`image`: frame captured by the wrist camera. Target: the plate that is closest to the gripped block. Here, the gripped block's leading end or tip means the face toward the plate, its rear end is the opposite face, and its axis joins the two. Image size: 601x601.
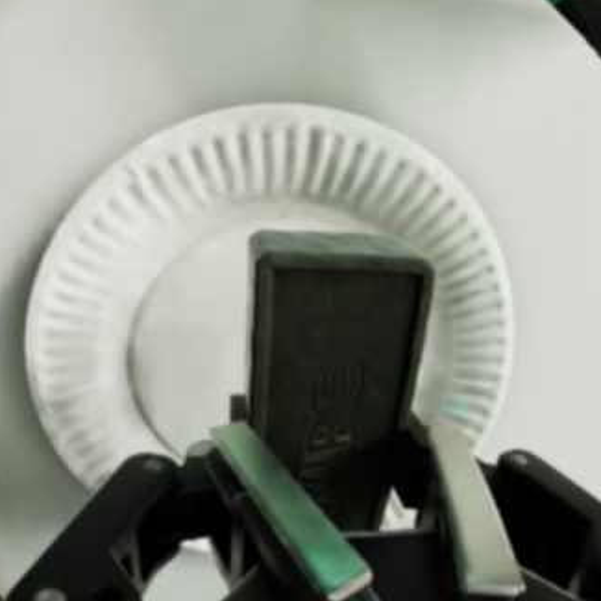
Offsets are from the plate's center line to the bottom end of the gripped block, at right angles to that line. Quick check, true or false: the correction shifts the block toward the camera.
False
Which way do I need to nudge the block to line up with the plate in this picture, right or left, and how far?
Left, 4 mm
